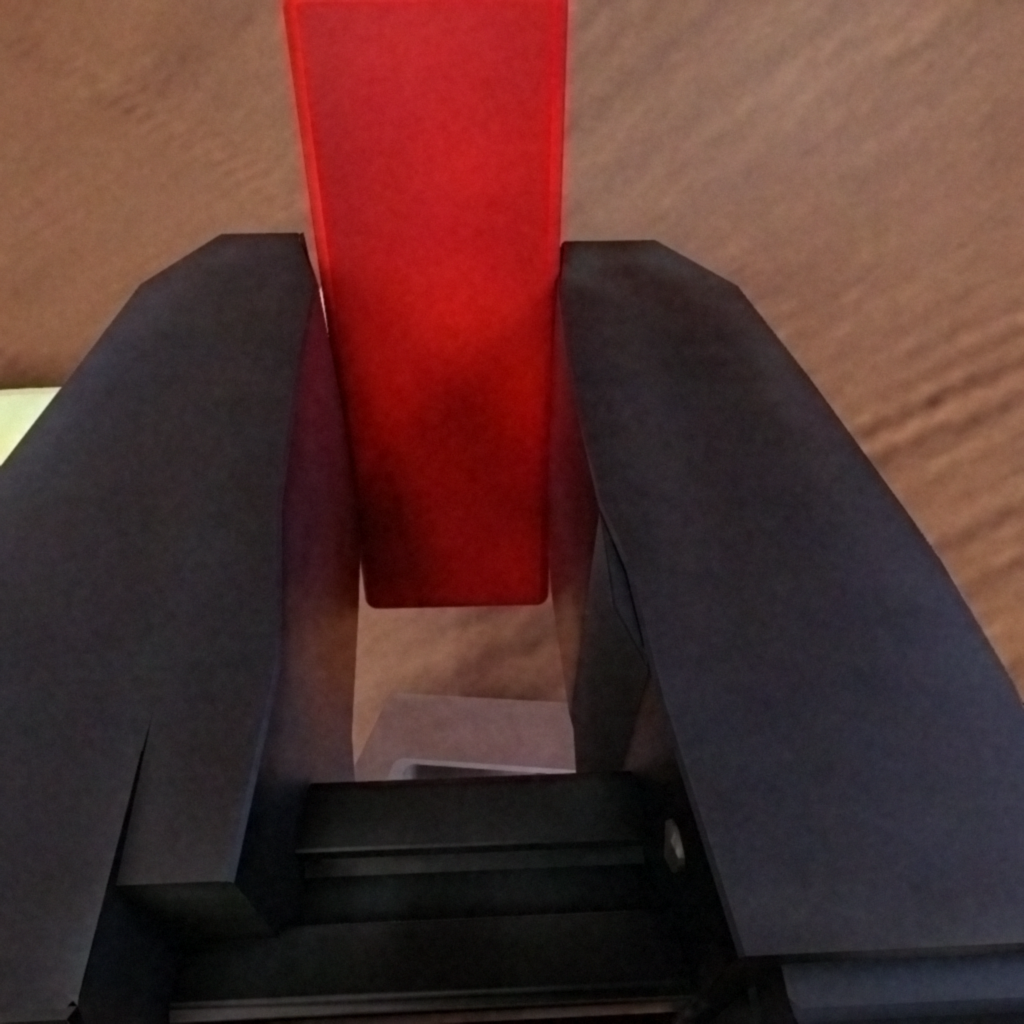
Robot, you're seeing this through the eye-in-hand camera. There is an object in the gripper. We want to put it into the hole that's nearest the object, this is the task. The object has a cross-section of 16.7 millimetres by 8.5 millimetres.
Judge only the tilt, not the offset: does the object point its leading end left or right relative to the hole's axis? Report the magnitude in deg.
1° left
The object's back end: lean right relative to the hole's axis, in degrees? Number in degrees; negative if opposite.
1
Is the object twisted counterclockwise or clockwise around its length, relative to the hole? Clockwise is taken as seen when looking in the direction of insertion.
Counterclockwise
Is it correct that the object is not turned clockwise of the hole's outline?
Yes
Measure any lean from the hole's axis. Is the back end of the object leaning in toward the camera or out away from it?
toward
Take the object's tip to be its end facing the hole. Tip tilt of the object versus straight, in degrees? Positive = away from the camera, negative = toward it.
+15°
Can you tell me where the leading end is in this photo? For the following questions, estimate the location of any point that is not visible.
[458, 579]
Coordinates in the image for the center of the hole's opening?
[479, 802]
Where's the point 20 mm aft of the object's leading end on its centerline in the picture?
[449, 396]
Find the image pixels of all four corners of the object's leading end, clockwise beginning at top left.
[374, 552], [542, 549], [548, 609], [365, 613]
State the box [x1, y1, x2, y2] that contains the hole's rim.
[379, 763, 572, 848]
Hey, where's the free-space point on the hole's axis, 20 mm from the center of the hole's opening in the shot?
[468, 641]
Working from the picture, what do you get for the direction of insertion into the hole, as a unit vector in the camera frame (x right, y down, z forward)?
[0.04, 0.92, 0.39]
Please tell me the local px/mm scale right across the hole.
9.4
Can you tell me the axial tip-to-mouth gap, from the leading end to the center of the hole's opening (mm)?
27
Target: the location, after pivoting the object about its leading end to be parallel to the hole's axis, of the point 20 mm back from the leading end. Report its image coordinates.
[442, 372]
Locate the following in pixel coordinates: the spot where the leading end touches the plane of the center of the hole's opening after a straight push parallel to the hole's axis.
[474, 801]
